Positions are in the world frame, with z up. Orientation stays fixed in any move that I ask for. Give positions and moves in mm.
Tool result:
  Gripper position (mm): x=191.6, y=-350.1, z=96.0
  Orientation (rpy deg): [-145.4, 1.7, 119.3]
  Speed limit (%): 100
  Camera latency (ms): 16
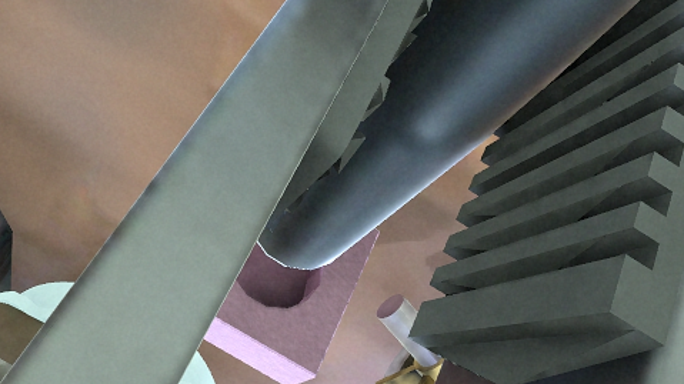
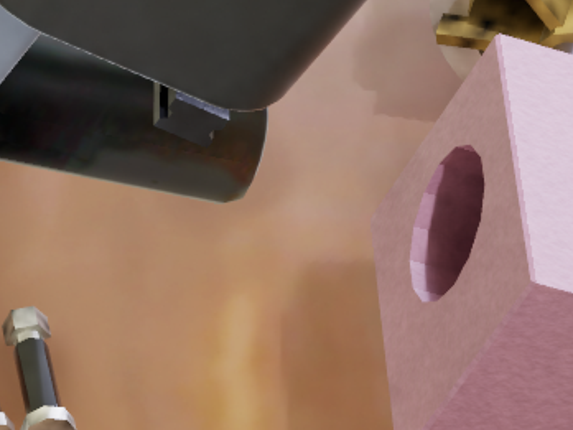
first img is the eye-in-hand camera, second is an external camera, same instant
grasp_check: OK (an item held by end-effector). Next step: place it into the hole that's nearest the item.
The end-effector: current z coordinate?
96.0 mm
